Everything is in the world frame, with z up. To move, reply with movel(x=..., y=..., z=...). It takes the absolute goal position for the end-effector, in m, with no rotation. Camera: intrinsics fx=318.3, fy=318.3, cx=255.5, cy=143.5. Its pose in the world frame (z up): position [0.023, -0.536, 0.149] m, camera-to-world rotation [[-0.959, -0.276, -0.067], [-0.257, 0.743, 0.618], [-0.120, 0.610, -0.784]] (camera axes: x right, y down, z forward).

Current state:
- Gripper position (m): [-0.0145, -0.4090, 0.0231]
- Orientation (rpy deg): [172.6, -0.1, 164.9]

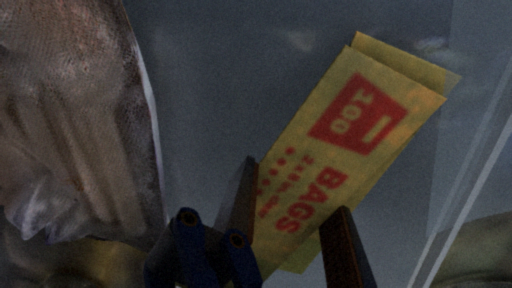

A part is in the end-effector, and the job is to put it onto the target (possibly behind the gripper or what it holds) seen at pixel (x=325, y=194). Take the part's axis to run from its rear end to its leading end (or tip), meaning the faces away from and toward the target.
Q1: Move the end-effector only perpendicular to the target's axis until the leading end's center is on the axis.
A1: movel(x=-0.0429, y=-0.4110, z=0.0231)
